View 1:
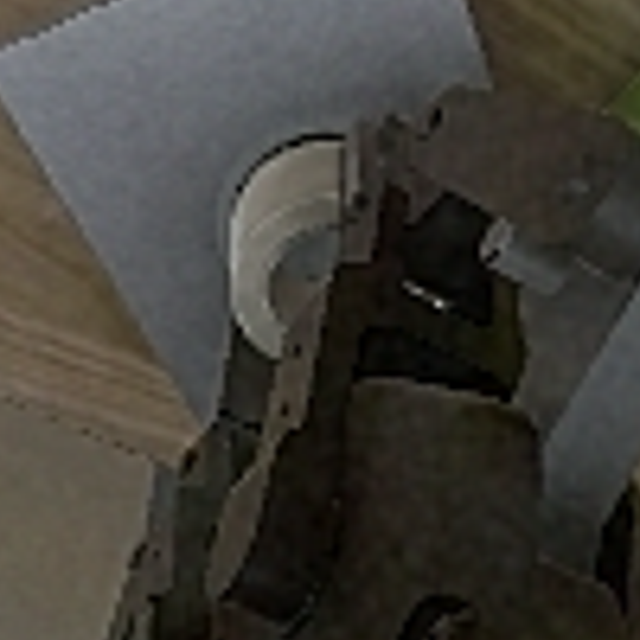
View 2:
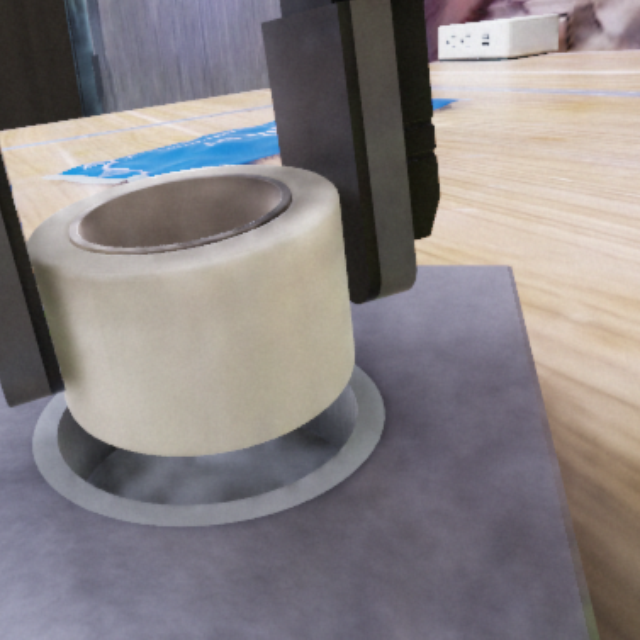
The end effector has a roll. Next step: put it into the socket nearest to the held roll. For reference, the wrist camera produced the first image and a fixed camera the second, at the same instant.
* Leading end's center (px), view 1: (330, 228)
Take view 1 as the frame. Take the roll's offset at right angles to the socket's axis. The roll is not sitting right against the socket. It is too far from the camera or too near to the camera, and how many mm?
Too near to the camera, by 1.9 mm.
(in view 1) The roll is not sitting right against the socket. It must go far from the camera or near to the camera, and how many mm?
Far from the camera, by 1.9 mm.
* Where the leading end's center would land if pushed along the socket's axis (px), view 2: (211, 400)
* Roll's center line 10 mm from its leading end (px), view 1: (333, 254)
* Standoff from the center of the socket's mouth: 5.6 mm
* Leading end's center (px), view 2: (206, 364)
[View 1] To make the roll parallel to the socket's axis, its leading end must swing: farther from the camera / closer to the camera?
Farther
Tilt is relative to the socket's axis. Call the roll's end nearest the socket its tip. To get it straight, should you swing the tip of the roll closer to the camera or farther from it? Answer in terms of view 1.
farther
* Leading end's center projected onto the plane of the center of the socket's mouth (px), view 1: (329, 216)
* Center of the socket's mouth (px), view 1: (330, 224)
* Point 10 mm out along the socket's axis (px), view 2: (194, 340)
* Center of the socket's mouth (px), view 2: (203, 406)
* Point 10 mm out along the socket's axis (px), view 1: (332, 246)
